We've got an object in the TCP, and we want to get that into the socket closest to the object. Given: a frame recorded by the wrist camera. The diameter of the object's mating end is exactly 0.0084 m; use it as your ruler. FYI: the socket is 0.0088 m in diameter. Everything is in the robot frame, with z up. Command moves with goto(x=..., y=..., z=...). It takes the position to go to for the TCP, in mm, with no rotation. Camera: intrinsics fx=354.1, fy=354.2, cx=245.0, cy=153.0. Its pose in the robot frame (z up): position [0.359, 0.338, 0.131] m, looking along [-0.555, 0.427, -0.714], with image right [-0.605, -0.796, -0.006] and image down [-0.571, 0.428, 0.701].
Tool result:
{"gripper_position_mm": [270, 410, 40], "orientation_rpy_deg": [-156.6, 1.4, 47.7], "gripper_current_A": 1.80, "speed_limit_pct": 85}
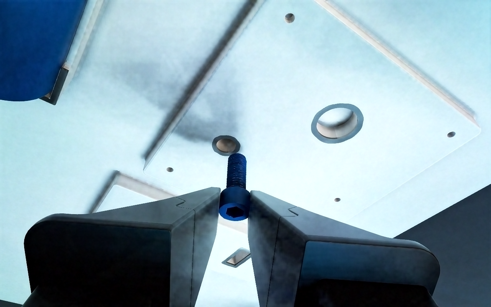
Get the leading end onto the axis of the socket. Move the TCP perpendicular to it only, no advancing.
goto(x=276, y=412, z=40)
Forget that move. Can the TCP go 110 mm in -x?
goto(x=160, y=410, z=40)
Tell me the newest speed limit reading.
85%
